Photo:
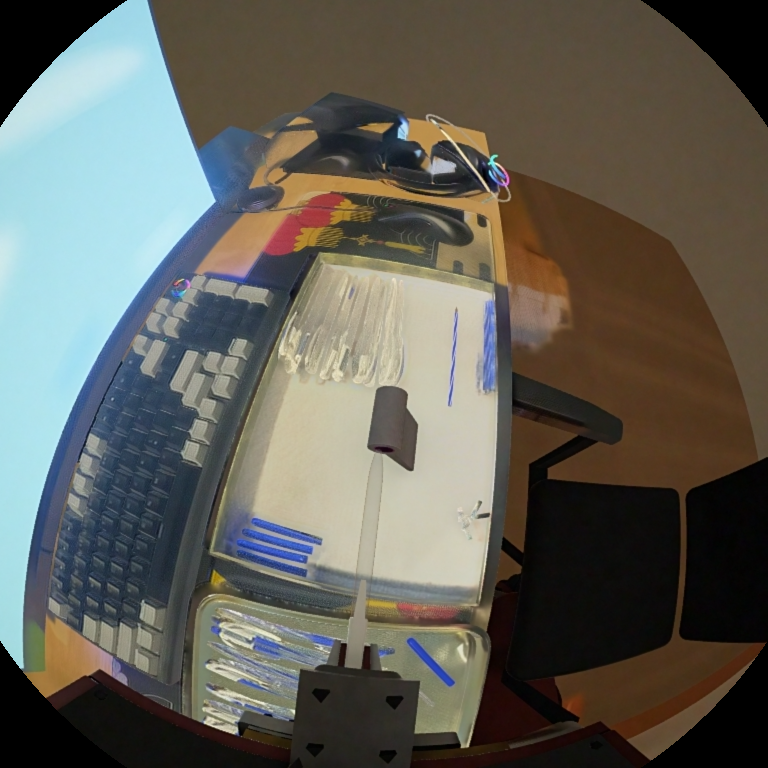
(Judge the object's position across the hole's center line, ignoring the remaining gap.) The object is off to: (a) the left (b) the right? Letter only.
a

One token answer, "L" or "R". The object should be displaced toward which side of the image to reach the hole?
R

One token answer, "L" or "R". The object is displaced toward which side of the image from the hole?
L

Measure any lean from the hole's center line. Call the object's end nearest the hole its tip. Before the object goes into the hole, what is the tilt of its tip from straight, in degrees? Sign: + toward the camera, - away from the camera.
-10.6°

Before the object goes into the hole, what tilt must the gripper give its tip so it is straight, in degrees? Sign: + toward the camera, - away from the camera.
+10.6°
